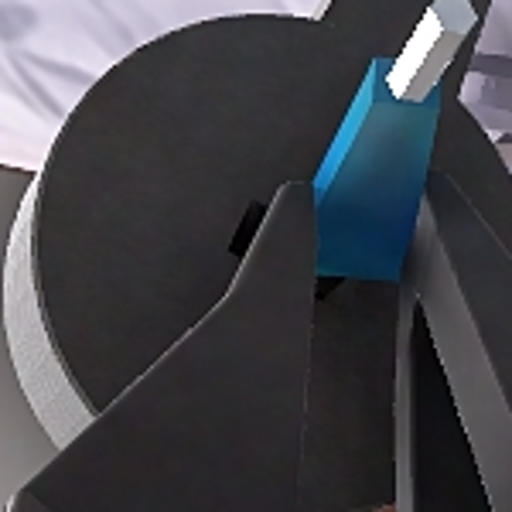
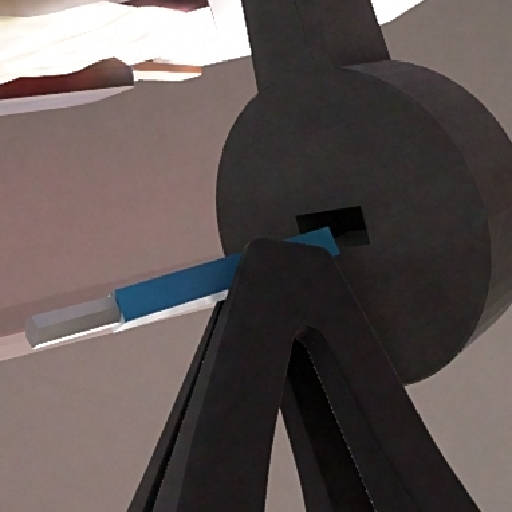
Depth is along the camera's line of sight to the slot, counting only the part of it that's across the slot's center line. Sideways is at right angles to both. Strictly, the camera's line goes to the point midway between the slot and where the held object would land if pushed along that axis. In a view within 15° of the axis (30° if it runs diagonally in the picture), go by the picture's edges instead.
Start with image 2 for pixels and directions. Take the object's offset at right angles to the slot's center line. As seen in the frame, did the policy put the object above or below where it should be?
Below

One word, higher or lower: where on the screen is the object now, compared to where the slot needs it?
lower

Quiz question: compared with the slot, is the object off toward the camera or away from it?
Toward it

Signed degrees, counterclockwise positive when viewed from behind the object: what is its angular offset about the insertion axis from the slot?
+17

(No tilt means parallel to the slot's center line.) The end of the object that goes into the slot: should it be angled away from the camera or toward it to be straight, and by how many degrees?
Away from the camera, 11°

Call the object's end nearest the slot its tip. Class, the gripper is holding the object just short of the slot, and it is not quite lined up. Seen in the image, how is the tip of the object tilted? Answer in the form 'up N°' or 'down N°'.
down 6°

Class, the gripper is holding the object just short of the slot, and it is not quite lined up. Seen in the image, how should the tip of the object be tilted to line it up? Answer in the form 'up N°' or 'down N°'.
up 6°

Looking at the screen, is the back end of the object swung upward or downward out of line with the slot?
upward
